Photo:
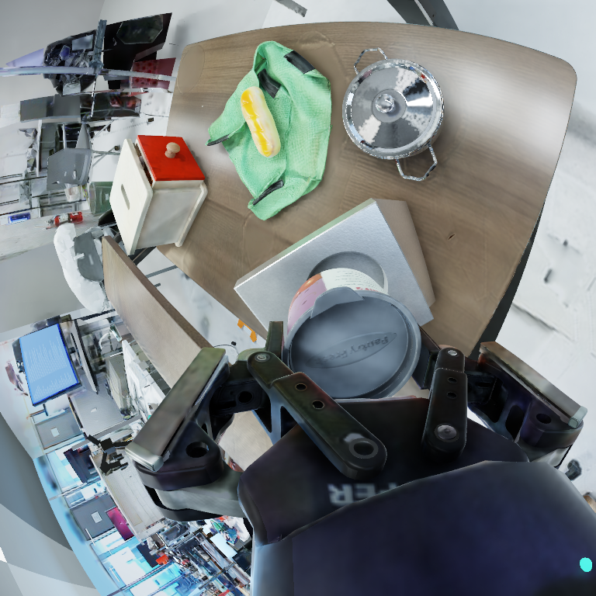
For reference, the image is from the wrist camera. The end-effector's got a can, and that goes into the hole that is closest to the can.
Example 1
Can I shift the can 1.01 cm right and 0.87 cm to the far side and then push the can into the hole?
Not yet. Swing the can's tail end 3° left and 4° to the far side, pivoting on its leading end. Then make that move, and slide it straight in.
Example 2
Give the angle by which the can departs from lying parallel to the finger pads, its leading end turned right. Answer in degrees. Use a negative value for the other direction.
0
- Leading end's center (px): (338, 315)
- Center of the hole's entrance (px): (346, 292)
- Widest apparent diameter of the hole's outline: 85 px
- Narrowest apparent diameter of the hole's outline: 76 px
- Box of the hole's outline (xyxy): [304, 251, 387, 329]
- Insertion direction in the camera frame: [0.00, -0.42, 0.91]
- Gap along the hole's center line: 4.65 cm
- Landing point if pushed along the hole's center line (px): (331, 286)
